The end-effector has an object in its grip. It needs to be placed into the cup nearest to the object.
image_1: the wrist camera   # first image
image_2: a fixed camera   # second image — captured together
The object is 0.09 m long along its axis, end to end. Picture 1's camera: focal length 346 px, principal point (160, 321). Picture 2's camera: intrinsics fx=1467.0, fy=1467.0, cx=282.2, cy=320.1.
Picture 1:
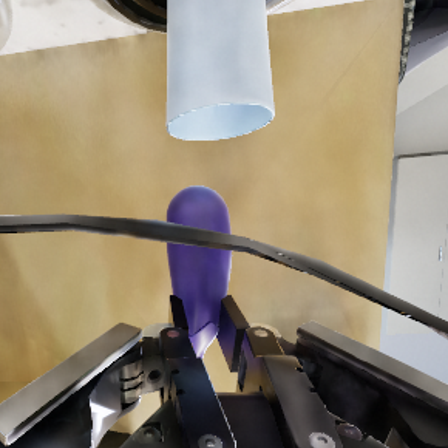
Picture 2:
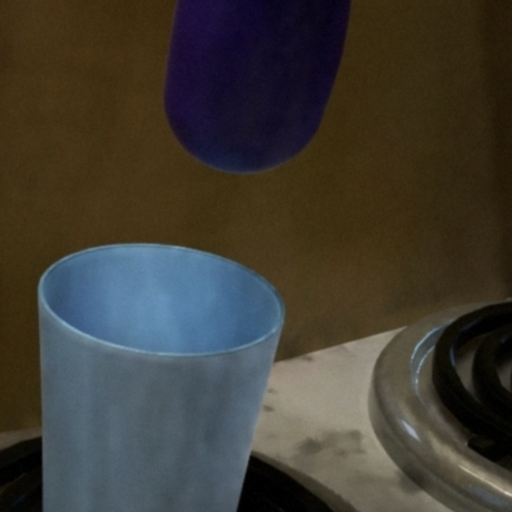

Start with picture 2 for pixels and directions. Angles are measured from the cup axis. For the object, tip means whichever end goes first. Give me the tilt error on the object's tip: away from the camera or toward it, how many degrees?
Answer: Away from the camera, 3°
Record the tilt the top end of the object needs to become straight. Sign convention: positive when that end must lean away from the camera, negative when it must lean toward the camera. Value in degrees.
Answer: 3°
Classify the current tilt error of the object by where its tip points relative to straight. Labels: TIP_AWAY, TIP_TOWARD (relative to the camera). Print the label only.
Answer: TIP_AWAY
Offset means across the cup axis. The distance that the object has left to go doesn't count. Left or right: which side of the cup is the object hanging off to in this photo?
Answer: right
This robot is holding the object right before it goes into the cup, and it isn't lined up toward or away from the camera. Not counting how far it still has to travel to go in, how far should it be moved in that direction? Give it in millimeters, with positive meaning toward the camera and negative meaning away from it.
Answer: +7.1 mm
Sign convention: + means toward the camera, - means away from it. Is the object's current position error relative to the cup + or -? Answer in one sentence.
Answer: The error is -.
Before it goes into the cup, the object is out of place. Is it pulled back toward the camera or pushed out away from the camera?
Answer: Pushed out
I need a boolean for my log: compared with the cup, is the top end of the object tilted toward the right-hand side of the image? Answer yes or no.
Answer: yes
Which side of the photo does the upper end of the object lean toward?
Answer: The right.
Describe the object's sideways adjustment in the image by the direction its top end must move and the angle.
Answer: Left, 3°
